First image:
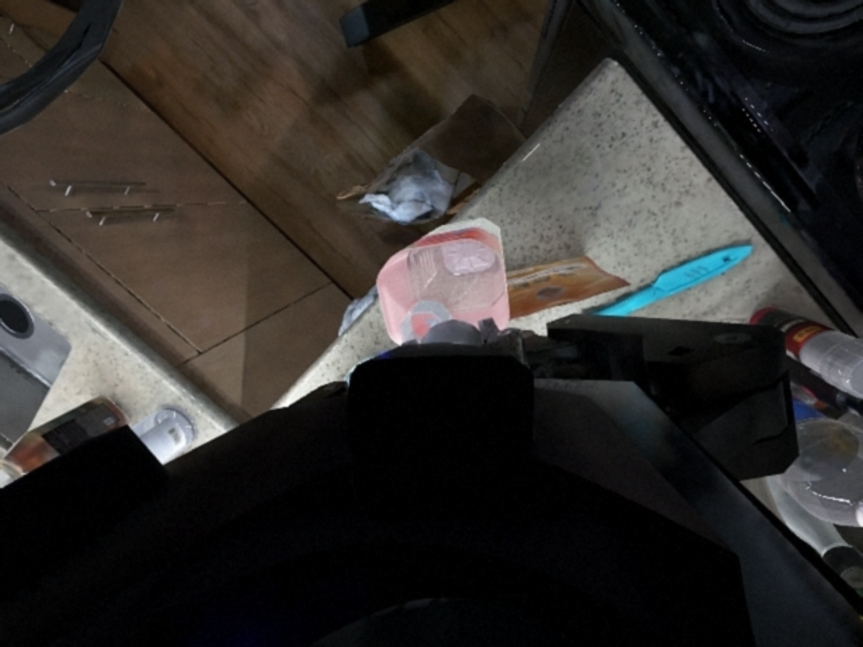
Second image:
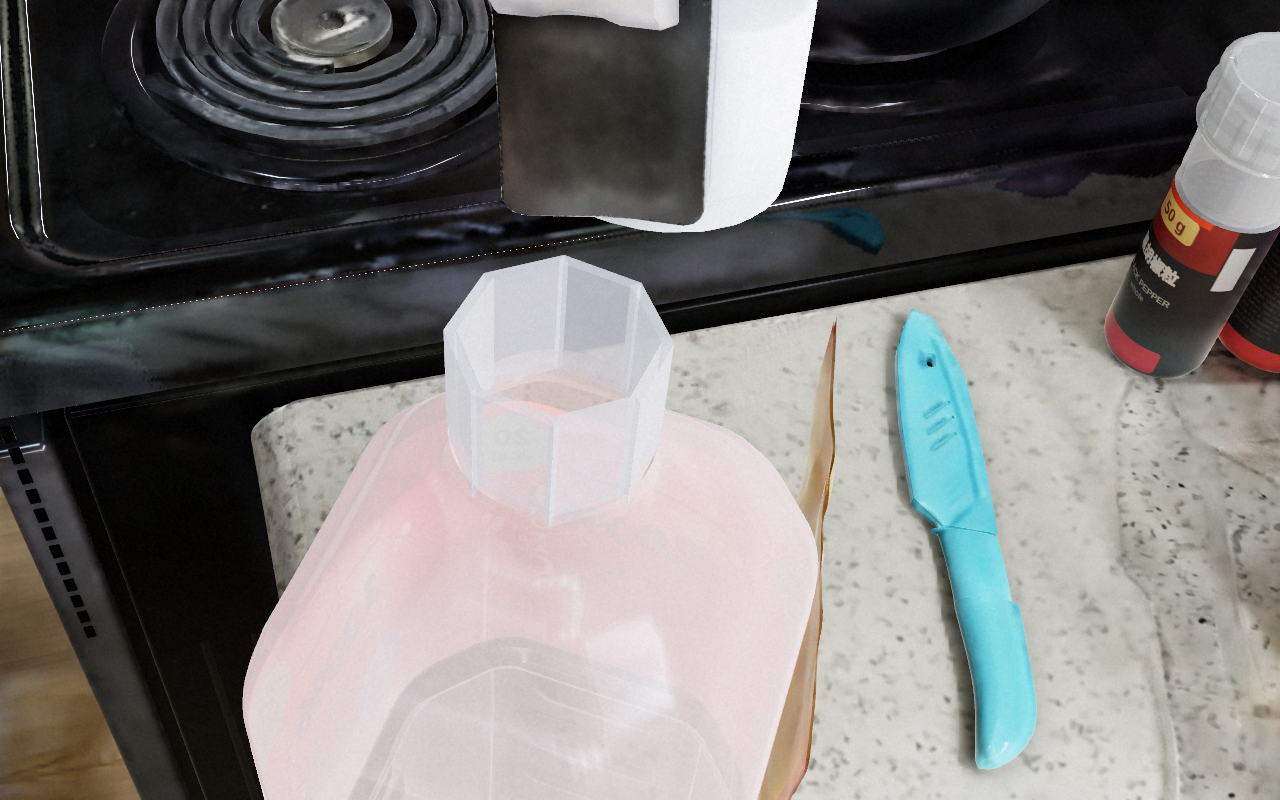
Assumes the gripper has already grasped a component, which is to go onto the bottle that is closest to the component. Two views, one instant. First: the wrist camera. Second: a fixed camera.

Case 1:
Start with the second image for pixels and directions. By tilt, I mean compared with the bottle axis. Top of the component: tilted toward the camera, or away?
Away
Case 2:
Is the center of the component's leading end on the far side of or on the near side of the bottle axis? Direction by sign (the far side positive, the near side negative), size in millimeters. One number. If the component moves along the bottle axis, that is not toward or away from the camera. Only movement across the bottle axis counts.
+15
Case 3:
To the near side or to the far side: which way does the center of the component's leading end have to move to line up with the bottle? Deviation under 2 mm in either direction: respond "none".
near side
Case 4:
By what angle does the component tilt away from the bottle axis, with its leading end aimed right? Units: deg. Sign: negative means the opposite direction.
-4
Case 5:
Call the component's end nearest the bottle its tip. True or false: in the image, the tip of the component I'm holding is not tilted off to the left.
False
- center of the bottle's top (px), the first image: (424, 334)
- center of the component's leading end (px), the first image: (453, 351)
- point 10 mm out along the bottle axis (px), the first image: (420, 341)
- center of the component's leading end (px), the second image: (649, 150)
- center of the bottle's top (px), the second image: (559, 336)
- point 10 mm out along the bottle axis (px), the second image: (562, 278)
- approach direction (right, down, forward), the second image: [-0.08, 0.64, 0.77]
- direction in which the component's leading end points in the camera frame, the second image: [-0.15, 0.73, 0.67]
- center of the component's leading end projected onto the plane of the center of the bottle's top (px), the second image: (637, 253)
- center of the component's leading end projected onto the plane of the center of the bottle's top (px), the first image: (456, 337)
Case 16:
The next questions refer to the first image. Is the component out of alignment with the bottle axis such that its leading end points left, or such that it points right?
left
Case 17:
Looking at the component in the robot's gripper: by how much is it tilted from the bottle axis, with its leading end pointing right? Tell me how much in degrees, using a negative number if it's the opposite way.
-8
